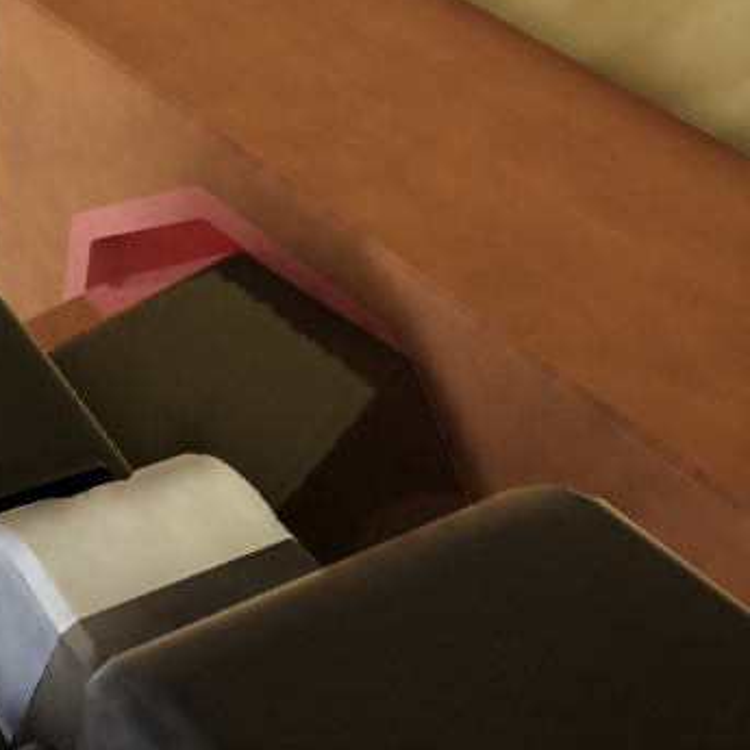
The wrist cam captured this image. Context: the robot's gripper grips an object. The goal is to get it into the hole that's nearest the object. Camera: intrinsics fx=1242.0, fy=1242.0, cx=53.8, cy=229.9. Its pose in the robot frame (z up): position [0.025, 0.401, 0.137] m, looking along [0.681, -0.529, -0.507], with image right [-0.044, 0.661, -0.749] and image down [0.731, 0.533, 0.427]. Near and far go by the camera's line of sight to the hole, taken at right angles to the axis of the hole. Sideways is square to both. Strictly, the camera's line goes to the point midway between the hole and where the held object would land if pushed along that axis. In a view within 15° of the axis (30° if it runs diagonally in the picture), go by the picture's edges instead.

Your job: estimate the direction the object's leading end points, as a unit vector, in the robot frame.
[0.17, -0.12, -0.98]
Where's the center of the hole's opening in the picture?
[237, 435]
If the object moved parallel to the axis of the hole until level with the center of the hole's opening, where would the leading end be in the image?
[303, 429]
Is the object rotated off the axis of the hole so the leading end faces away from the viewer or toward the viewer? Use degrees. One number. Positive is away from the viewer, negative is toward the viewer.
11.7
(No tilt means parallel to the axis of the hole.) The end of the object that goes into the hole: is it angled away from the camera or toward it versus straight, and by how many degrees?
Away from the camera, 11.7°
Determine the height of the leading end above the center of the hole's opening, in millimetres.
8
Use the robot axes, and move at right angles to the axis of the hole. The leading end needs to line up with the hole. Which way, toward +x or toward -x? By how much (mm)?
10 mm +x
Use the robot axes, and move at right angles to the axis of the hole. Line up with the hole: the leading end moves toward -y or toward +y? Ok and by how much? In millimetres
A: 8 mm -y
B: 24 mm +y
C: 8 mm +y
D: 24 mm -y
A
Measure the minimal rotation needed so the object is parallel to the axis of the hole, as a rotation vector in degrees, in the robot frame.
[7, 10, 0]
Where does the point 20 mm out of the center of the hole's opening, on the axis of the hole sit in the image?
[123, 522]
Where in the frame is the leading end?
[257, 465]
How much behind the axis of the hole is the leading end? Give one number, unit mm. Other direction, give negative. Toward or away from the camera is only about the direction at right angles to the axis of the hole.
-12
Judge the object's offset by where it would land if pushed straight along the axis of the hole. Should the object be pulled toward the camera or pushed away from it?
pushed
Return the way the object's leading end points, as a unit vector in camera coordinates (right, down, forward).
[0.65, -0.36, 0.67]
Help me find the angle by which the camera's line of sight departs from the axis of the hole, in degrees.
57.7
